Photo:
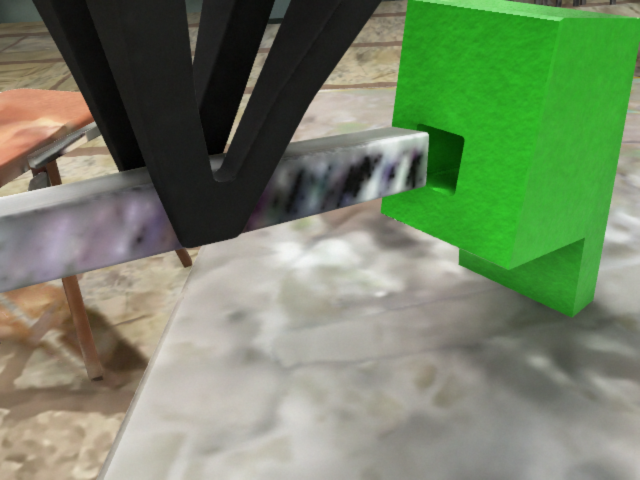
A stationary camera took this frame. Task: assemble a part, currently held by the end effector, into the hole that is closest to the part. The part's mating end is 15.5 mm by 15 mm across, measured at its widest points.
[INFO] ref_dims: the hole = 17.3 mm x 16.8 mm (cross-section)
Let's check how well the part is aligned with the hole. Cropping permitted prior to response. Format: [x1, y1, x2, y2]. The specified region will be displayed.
[260, 20, 500, 260]
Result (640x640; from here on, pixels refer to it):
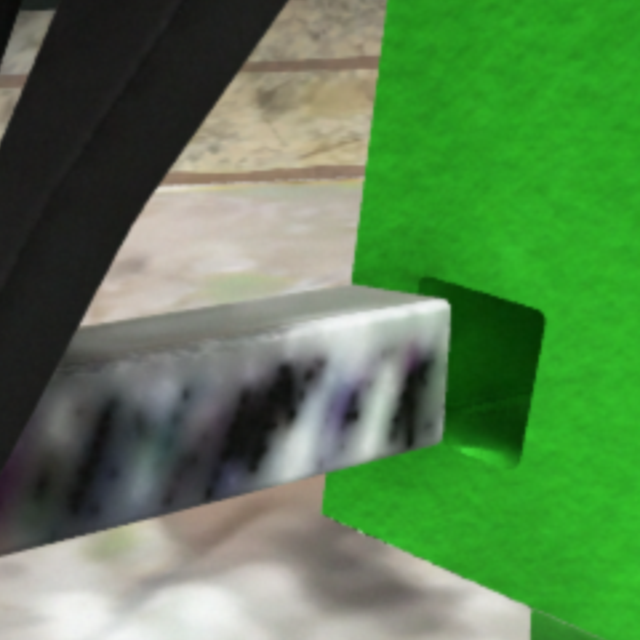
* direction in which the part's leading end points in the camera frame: [0.74, -0.22, 0.63]
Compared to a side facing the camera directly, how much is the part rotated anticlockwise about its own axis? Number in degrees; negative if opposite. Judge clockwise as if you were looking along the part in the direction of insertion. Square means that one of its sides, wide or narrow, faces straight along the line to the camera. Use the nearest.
-18
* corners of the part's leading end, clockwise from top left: [348, 281], [457, 298], [449, 445], [344, 420]
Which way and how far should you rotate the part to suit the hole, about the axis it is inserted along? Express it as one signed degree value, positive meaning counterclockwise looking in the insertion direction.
-7°
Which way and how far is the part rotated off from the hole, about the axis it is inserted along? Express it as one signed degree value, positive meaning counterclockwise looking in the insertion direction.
+7°
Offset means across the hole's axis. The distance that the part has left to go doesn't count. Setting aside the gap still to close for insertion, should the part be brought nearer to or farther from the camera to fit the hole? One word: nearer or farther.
nearer
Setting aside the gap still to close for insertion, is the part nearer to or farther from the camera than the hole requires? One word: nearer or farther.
farther
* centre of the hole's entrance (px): [468, 372]
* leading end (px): [398, 362]
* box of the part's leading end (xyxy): [344, 281, 457, 445]
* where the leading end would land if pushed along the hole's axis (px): [427, 356]
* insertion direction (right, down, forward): [0.74, -0.21, 0.63]
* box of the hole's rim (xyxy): [397, 273, 547, 474]
